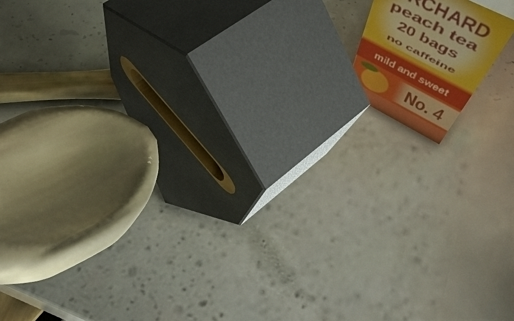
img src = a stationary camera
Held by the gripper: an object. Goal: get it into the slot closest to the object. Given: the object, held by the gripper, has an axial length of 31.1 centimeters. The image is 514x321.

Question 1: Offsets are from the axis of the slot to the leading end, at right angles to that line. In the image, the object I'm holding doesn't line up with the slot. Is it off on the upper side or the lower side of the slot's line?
upper

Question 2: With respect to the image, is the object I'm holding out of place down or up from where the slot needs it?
up

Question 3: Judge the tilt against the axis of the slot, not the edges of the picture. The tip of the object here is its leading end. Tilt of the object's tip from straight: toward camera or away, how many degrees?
Away, 5°

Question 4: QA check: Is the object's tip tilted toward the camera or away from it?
The tip is tilted 5° away from the camera.

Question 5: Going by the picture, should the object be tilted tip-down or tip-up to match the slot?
tip-up

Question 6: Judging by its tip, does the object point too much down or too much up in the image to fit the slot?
down
